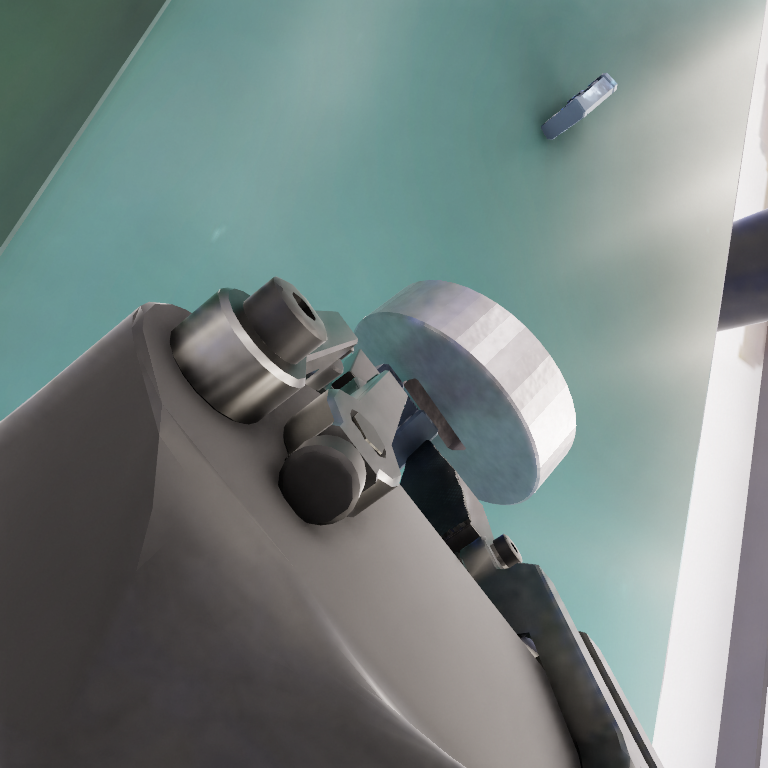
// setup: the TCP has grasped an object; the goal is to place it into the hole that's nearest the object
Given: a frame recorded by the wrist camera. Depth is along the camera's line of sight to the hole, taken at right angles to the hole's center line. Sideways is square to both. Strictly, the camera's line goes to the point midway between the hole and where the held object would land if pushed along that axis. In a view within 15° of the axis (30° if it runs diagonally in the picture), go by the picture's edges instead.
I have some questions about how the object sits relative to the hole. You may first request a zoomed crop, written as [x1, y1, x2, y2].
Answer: [310, 290, 530, 510]
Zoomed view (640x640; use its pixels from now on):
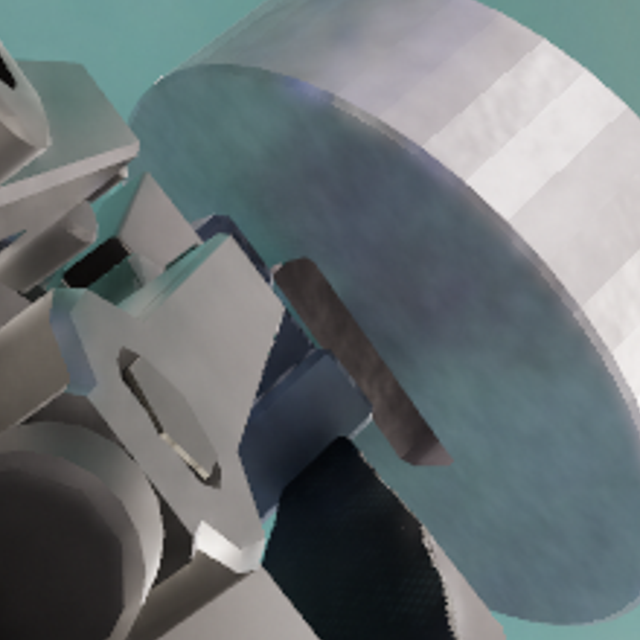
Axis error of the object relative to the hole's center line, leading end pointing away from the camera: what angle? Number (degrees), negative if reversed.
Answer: -7.0
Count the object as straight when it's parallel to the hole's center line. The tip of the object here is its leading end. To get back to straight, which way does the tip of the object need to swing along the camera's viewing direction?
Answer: Away from the camera
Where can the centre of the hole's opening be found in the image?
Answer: (359, 365)
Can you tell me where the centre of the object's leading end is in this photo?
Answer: (288, 313)
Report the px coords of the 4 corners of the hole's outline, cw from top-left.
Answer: (265, 267), (309, 255), (456, 465), (405, 466)
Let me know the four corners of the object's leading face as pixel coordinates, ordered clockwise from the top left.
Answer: (195, 216), (225, 206), (383, 413), (345, 412)
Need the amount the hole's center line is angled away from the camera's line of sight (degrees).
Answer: 62.9
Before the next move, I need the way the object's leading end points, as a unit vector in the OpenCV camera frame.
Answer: [0.72, -0.62, 0.31]
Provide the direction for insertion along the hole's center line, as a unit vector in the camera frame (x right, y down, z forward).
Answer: [0.69, -0.59, 0.43]
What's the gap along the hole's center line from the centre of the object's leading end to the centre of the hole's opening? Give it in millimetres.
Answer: 4 mm
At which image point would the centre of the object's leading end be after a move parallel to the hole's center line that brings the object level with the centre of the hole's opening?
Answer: (311, 293)
